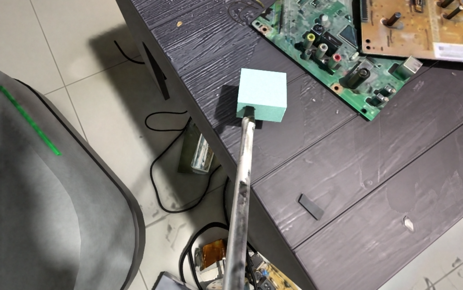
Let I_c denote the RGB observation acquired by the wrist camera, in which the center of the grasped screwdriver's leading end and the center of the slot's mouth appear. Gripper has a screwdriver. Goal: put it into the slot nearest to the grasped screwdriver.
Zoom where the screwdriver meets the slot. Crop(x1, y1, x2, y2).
crop(190, 50, 290, 150)
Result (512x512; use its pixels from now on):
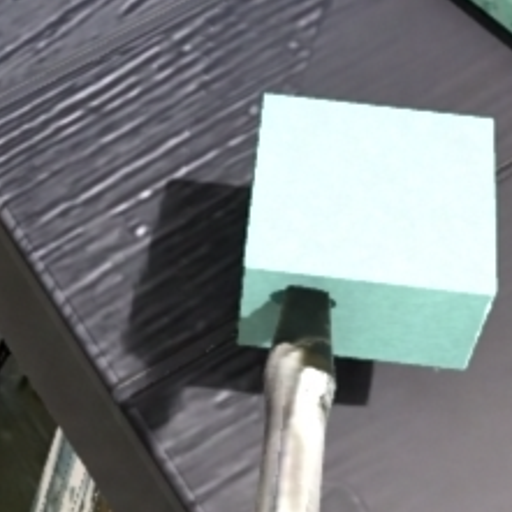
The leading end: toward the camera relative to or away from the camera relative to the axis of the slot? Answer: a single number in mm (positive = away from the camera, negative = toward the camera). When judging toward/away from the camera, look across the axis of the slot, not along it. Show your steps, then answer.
Leading end at (307, 289), slot at (302, 300)
Gap along the axis ≈ 0.9 mm
Pushed straight in, it lands at (308, 284)
Its miss has a component of 16.2 px toward the camera
Scale that way ≈ 4.5 px/mm
Offset = 16.2 / 4.5 = 3.6 mm
Final answer: -3.6
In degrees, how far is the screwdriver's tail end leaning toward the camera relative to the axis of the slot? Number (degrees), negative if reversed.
22
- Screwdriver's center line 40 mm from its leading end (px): (292, 453)
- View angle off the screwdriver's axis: 28 degrees
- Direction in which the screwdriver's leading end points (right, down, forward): [0.11, -0.61, 0.79]
